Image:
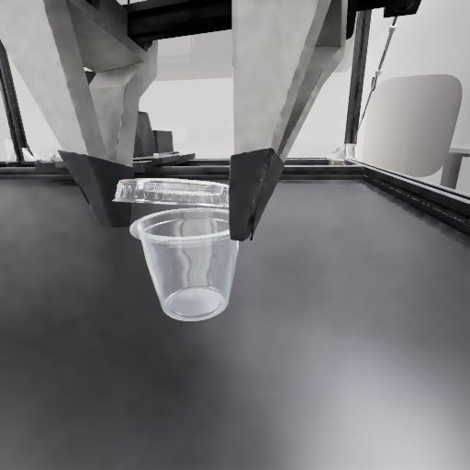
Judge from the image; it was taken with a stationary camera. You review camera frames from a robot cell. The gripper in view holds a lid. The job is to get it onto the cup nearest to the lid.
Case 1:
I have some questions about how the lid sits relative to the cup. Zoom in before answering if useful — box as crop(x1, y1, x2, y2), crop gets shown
crop(50, 60, 340, 350)
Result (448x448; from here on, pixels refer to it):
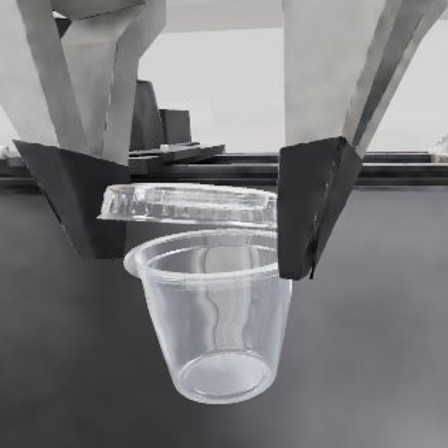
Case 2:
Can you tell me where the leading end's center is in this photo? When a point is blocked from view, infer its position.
[202, 224]
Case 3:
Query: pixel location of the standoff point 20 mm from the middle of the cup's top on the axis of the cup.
[211, 164]
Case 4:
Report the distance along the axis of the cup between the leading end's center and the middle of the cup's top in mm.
6 mm
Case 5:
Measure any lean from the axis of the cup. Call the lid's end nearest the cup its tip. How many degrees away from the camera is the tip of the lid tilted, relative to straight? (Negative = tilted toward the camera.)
-12°
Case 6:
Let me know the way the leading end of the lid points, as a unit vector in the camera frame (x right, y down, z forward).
[-0.06, 0.99, 0.10]
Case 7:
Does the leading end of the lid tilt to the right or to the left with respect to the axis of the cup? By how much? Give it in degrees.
6 degrees left
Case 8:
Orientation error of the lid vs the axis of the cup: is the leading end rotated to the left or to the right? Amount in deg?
6 degrees left
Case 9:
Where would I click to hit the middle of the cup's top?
[217, 248]
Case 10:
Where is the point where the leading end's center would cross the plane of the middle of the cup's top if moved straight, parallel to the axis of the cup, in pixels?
[204, 247]
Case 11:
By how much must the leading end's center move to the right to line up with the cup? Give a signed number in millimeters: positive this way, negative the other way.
+3
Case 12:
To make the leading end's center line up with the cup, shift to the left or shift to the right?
Right
